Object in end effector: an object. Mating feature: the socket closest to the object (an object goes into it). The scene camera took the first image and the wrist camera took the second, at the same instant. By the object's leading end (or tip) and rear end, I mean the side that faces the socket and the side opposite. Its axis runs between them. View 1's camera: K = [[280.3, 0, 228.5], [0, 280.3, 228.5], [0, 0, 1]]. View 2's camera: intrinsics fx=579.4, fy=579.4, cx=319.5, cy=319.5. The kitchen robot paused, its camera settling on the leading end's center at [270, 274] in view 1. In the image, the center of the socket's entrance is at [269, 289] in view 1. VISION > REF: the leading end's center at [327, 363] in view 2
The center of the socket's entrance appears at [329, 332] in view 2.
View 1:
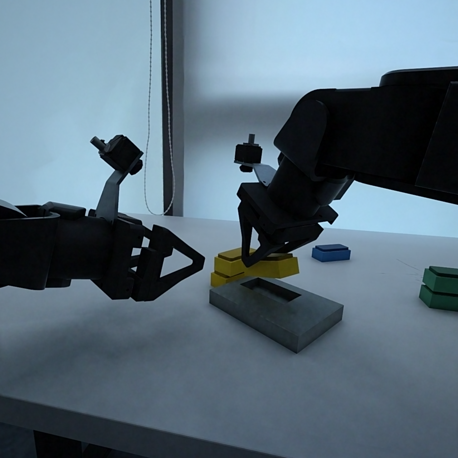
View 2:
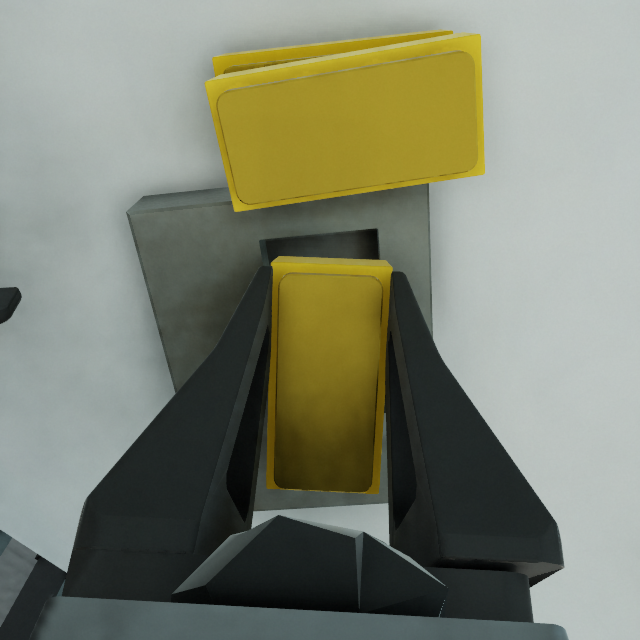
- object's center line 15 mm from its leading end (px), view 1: [269, 262]
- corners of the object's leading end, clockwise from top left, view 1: [244, 275], [263, 271], [299, 273], [280, 278]
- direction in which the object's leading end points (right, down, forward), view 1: [0.13, 0.99, -0.01]
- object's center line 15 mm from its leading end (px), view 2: [327, 378]
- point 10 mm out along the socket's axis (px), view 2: [329, 347]
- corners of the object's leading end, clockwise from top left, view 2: [277, 255], [386, 260], [374, 464], [273, 460]
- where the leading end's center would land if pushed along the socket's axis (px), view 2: [328, 332]
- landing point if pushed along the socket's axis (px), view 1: [269, 289]
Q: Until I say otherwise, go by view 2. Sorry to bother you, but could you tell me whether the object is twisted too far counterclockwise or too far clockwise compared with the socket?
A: Clockwise
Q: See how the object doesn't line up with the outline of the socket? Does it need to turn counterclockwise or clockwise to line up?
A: counterclockwise
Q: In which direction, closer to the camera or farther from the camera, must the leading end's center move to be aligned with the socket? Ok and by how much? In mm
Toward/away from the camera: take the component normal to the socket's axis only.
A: 0.1 mm closer
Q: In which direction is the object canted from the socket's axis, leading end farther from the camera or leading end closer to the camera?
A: farther
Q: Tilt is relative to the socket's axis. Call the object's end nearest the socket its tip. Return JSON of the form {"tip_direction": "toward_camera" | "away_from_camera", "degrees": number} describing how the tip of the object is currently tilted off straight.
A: {"tip_direction": "away_from_camera", "degrees": 17}
